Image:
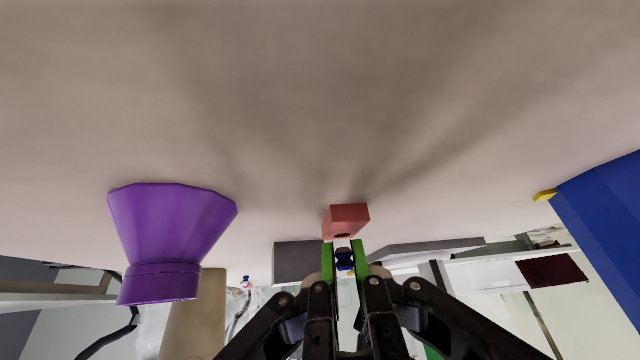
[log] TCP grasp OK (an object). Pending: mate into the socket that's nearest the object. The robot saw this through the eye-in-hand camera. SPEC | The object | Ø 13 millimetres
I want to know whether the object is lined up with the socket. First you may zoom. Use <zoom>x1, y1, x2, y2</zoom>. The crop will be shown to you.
<zoom>280, 200, 380, 300</zoom>
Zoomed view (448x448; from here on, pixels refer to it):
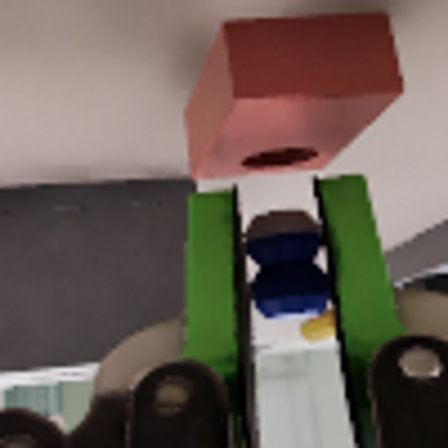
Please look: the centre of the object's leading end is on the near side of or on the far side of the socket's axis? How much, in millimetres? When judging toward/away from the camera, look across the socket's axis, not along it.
Can't tell exactly from this view: somewhere between 18.0 mm to the near side and 3.0 mm to the near side. A closer look or another angle would help.
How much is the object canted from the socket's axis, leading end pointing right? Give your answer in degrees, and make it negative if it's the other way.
0
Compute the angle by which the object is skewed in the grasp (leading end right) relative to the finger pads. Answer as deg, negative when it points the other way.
-1
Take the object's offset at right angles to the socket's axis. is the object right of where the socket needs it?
no
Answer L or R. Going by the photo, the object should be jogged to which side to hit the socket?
R
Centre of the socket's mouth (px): (279, 158)
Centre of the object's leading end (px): (279, 214)
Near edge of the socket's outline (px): (277, 149)
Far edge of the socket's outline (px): (280, 167)
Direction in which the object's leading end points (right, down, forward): [-0.11, -0.87, 0.48]
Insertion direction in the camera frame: [-0.11, -0.87, 0.48]
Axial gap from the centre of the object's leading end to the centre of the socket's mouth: 10.7 mm
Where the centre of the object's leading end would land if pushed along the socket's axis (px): (269, 152)
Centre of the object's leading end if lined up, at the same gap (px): (288, 219)
